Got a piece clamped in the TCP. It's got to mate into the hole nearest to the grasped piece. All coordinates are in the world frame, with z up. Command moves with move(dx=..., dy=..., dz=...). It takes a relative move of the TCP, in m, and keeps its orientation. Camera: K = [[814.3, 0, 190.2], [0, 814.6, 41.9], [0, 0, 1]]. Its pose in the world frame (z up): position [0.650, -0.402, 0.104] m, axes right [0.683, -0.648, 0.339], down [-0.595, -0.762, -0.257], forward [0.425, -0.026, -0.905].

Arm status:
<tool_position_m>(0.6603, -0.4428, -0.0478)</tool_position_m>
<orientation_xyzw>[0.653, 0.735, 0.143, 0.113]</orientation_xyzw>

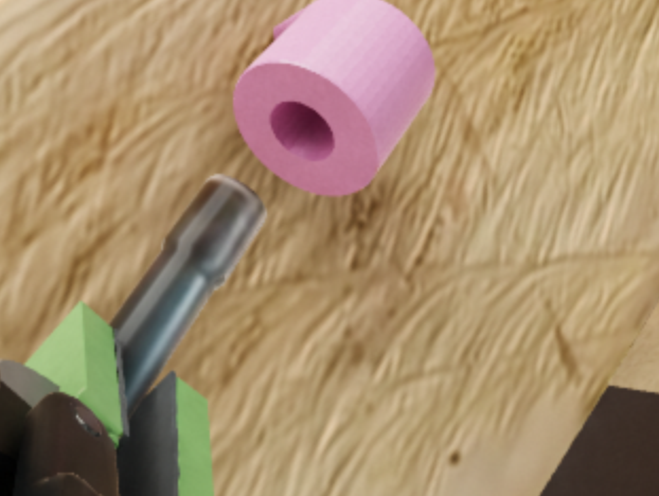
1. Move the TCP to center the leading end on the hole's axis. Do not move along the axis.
move(dx=0.0023, dy=0.0008, dz=0.0083)
